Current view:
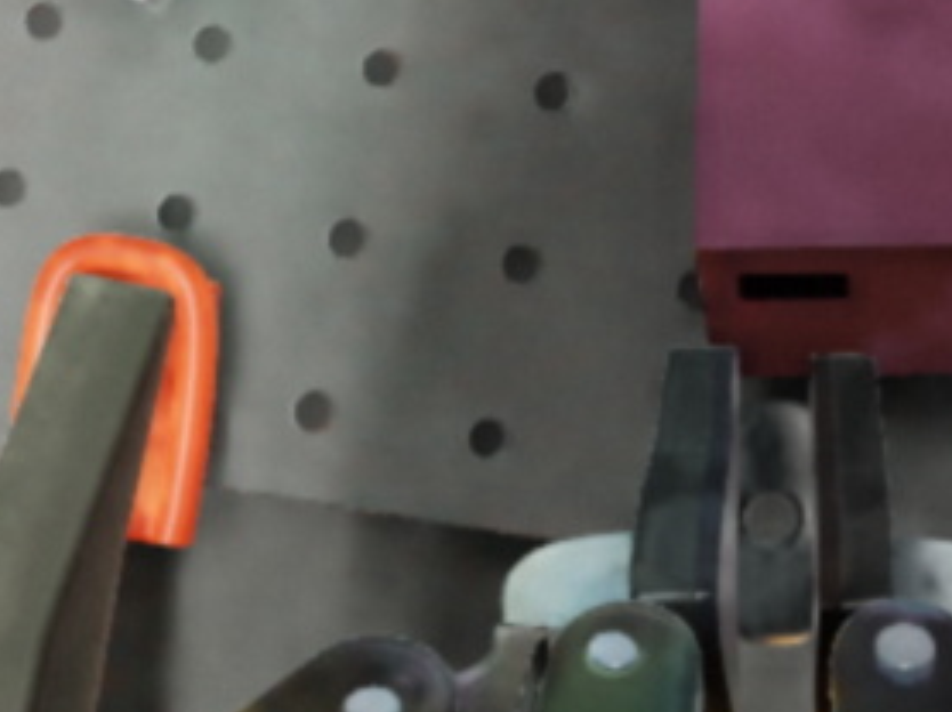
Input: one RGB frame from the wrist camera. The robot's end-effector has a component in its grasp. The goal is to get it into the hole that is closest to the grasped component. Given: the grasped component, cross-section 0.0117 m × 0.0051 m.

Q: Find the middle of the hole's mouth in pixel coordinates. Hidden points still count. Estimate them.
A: (793, 286)
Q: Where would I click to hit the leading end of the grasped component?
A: (770, 404)
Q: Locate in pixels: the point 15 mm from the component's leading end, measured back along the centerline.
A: (771, 541)
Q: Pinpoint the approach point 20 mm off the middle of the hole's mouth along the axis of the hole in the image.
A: (794, 442)
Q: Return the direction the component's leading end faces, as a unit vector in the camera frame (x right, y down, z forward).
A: [0.00, -0.94, 0.33]
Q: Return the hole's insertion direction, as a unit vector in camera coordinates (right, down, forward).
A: [0.01, -0.89, 0.46]
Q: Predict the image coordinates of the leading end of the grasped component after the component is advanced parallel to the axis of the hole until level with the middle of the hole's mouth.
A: (770, 246)
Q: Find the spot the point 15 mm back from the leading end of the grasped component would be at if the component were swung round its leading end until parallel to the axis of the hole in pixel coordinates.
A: (770, 536)
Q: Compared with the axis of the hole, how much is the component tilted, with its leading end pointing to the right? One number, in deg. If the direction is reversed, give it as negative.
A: 0
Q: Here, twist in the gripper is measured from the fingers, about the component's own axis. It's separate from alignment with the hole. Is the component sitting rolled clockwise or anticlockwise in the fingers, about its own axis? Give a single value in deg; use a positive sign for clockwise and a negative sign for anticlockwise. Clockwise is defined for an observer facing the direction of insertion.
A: 0
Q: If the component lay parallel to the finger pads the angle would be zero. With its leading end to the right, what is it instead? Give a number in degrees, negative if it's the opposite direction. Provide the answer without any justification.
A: -1
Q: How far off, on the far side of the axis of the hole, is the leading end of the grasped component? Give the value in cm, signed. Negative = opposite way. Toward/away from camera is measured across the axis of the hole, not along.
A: -0.99
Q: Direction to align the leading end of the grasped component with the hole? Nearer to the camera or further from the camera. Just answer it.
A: Further
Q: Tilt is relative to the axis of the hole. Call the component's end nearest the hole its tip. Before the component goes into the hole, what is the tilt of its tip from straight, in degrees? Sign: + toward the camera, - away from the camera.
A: +8°
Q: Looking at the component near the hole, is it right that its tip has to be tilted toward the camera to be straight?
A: No
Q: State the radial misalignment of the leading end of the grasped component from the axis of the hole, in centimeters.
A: 1.03 cm
